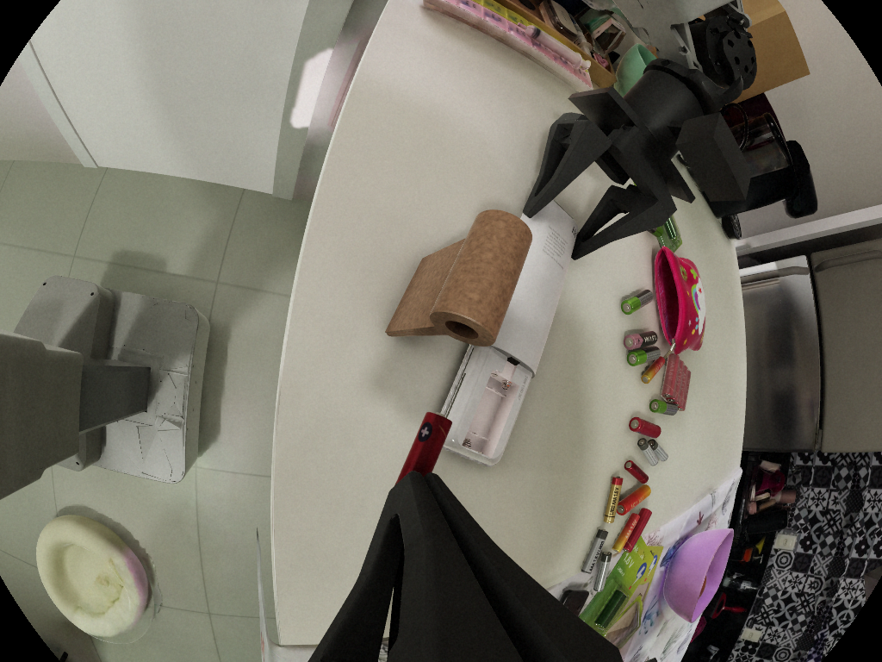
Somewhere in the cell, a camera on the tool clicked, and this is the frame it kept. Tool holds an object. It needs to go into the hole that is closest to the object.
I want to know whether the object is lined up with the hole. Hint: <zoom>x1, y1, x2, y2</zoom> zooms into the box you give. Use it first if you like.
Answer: <zoom>350, 300, 560, 510</zoom>
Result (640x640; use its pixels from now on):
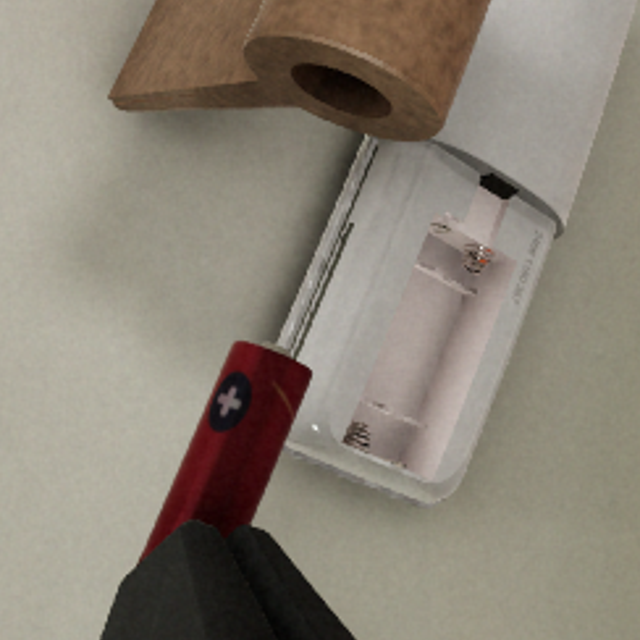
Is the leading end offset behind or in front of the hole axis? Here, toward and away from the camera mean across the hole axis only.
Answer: In front
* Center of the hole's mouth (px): (340, 91)
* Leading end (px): (277, 346)
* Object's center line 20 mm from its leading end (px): (211, 504)
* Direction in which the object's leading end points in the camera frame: [0.38, -0.86, 0.33]
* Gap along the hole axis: 32.6 mm
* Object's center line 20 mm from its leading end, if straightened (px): (209, 503)
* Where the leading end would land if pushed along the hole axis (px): (380, 102)
